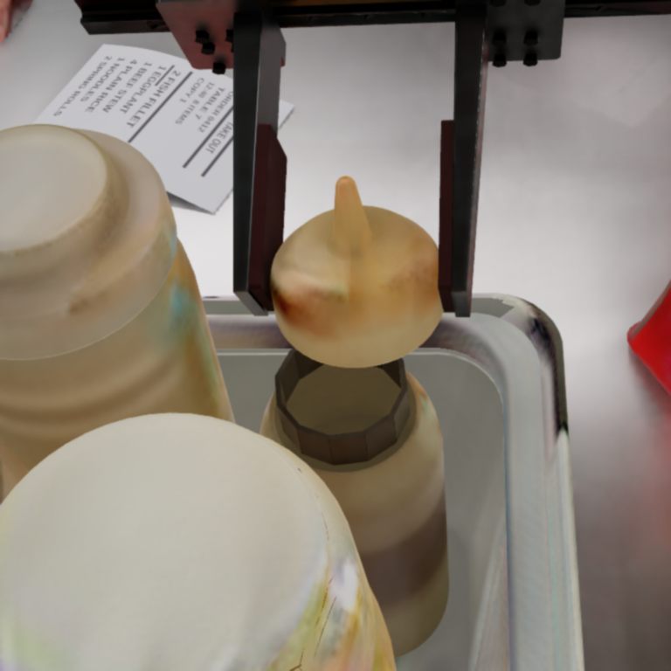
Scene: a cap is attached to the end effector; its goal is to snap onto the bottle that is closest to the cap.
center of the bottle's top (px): (340, 382)
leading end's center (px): (359, 305)
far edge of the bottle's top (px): (333, 329)
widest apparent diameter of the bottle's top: 133 px
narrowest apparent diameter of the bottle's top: 108 px
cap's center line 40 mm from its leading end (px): (345, 183)
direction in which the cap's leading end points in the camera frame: [0.10, 0.66, 0.74]
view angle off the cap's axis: 43°
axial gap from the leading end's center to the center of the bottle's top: 32 mm
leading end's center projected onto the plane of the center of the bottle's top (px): (368, 378)
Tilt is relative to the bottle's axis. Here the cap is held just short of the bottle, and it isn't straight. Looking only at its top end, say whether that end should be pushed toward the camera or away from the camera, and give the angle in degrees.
Toward the camera, 5°
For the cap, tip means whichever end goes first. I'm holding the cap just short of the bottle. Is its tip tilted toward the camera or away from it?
Toward the camera.
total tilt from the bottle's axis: 5°
